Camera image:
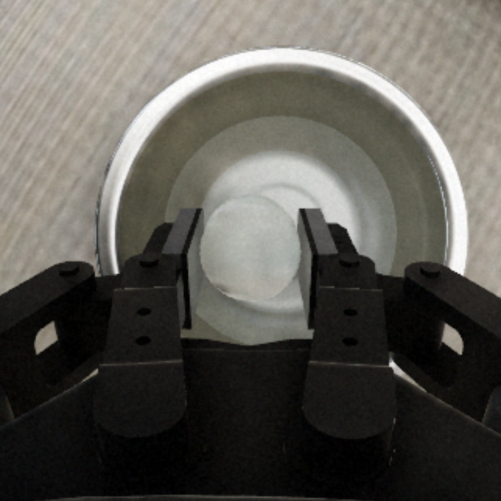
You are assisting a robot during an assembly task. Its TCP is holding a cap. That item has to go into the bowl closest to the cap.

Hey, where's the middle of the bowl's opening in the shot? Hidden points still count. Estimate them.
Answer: (286, 237)

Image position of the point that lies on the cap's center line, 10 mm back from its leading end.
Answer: (250, 249)

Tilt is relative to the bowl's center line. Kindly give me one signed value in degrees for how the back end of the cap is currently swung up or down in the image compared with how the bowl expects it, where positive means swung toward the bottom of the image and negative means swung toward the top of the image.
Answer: +10°

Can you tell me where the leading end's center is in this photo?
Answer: (250, 241)

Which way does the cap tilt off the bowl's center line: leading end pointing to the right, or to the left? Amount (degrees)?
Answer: 1 degree right

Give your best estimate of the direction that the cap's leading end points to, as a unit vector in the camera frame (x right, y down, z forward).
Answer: [0.02, -0.11, 0.99]

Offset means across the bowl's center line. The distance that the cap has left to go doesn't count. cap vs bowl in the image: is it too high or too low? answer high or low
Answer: low

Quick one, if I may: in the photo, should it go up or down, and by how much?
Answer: Up, 1.0 mm

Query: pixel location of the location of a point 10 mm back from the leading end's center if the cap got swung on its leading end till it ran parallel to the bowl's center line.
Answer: (250, 243)

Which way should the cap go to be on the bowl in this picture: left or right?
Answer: right

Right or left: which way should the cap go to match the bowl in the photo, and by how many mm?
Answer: Right, 12.1 mm

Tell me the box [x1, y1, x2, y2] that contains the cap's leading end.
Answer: [204, 194, 297, 286]

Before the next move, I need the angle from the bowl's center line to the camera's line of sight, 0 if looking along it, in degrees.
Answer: 4

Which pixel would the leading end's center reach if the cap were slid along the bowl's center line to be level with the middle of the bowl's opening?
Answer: (250, 240)

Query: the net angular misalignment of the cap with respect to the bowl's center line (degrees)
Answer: 10
